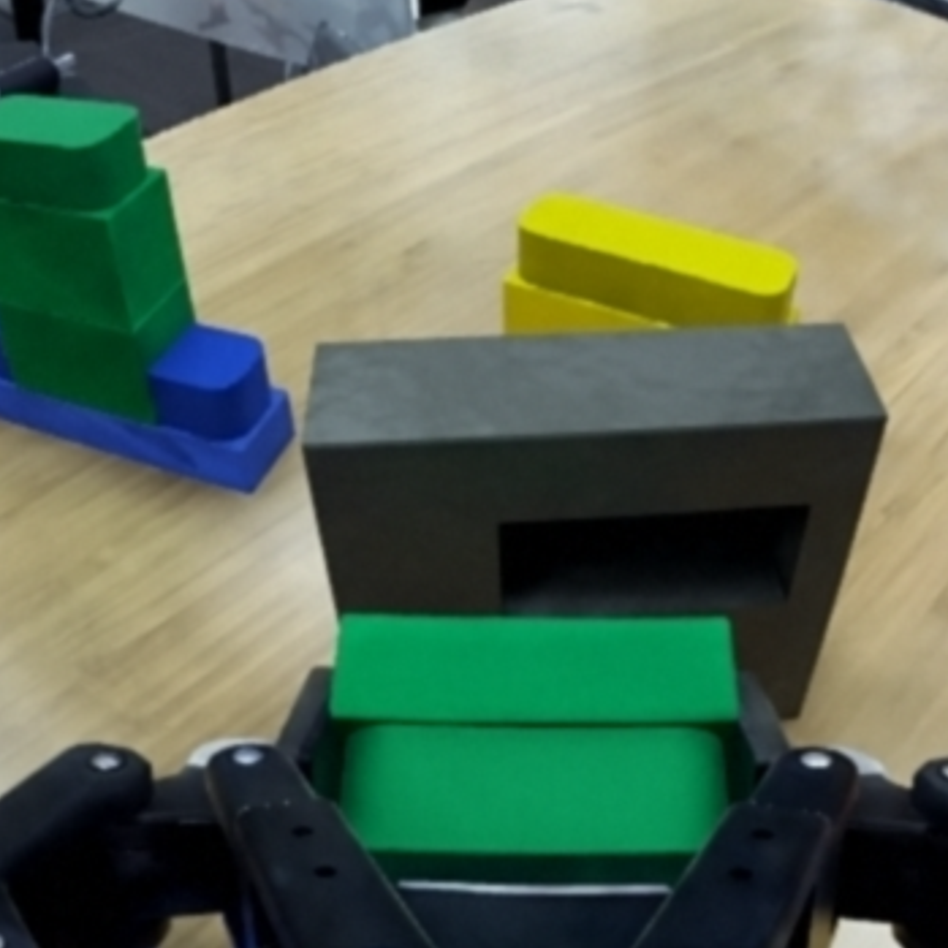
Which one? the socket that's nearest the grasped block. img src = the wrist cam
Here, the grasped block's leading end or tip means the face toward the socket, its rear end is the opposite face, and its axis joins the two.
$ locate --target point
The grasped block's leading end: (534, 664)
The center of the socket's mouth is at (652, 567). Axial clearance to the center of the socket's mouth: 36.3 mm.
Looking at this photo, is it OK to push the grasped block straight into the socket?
Not yet. Swing the grasped block's rear end 5.5° to the right and 6.2° nearer to the camera, pivoting on its leading end. Move the grasped block 25 mm to the right and 21 mm further from the camera. Then guide it straight in.
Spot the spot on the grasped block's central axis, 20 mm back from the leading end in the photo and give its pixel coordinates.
(534, 770)
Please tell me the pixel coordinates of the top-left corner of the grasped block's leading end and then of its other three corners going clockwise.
(339, 612), (730, 616), (705, 704), (365, 701)
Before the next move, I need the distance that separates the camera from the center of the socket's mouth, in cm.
22.5 cm
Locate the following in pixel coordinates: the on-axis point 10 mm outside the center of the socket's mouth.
(660, 603)
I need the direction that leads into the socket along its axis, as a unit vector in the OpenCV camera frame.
[-0.11, -0.62, 0.78]
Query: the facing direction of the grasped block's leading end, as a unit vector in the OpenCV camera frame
[-0.03, -0.71, 0.71]
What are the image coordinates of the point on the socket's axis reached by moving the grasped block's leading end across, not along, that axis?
(681, 710)
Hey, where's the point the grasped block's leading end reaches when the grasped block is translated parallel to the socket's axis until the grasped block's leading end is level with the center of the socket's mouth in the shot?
(521, 514)
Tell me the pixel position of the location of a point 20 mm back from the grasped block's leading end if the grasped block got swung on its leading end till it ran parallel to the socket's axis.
(544, 763)
